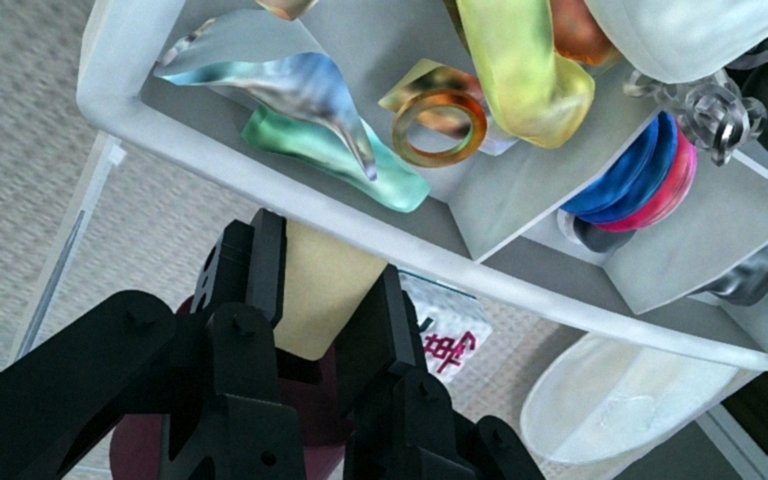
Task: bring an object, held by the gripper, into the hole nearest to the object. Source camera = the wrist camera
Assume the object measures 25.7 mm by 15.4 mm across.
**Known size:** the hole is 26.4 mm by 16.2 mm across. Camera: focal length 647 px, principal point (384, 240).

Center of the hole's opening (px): (279, 357)
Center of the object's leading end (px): (276, 331)
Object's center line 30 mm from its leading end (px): (333, 244)
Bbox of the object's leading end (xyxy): [232, 301, 319, 362]
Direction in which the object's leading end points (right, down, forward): [-0.52, 0.76, 0.39]
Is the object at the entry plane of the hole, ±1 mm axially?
No
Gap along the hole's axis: 13.5 mm
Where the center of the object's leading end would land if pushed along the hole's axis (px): (254, 367)
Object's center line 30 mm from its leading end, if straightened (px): (331, 243)
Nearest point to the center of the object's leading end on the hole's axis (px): (301, 323)
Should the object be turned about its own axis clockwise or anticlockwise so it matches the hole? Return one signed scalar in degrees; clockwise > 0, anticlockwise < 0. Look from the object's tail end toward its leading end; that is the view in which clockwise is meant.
-9
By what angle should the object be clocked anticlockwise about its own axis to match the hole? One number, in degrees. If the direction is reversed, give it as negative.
9
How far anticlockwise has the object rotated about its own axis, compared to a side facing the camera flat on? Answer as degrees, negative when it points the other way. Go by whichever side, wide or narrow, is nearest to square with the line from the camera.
19
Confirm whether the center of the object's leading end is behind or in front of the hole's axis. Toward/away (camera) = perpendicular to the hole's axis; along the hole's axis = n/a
In front
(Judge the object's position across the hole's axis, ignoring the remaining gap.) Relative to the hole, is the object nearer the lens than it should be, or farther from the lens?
Nearer
